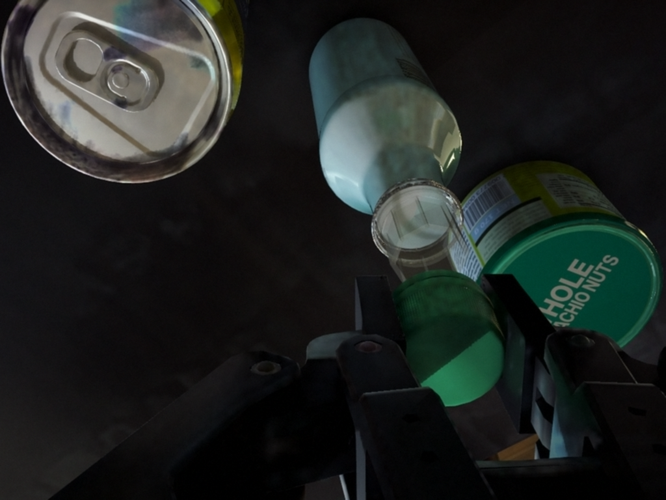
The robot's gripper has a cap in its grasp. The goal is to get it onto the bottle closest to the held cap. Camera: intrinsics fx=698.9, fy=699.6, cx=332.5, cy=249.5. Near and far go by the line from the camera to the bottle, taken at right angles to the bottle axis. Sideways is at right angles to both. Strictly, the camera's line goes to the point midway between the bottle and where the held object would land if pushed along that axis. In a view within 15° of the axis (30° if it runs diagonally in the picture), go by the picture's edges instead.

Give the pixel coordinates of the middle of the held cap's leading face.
(436, 315)

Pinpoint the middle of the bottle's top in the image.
(430, 257)

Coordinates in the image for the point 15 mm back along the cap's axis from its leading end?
(447, 351)

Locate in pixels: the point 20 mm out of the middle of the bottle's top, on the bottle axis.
(446, 303)

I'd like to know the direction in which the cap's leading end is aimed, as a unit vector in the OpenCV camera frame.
[-0.03, -0.45, 0.89]

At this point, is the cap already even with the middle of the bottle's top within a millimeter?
no

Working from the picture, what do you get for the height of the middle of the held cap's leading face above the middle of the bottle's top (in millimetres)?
21 mm

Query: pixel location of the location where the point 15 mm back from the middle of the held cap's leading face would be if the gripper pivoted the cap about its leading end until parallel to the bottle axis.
(450, 356)

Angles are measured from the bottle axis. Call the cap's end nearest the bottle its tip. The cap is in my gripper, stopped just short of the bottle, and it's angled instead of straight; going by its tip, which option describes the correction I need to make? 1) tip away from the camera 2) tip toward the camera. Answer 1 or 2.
2

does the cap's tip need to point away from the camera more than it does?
no

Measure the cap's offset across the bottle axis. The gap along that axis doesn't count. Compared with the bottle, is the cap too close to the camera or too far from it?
Too far

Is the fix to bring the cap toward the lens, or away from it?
Toward the lens, 2 mm.
